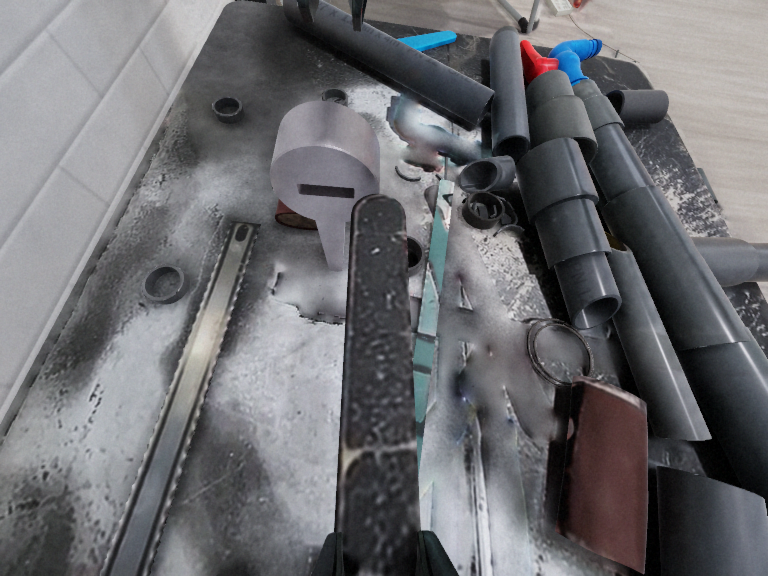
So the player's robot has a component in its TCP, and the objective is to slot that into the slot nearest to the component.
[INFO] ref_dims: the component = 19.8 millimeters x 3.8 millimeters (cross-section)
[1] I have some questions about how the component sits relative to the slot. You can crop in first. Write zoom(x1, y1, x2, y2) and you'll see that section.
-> zoom(280, 70, 560, 350)
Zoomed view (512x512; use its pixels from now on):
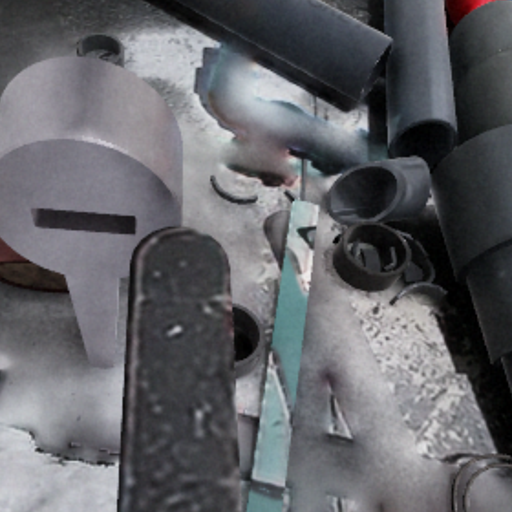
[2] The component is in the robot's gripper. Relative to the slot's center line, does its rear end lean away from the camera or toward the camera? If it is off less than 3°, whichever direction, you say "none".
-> none
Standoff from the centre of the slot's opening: 4 mm
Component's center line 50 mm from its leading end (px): [179, 464]
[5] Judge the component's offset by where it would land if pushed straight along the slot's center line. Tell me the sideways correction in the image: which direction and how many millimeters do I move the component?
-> Left, 20 mm
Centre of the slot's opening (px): [84, 221]
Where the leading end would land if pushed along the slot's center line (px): [180, 216]
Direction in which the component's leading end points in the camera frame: [-0.01, -0.92, 0.40]
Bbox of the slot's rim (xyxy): [29, 207, 136, 235]
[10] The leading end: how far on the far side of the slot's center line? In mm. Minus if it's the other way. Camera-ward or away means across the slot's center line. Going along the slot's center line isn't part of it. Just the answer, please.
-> -5
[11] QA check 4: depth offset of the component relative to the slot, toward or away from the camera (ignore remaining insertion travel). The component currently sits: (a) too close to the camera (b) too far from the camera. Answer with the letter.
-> a
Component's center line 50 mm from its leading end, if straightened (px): [177, 466]
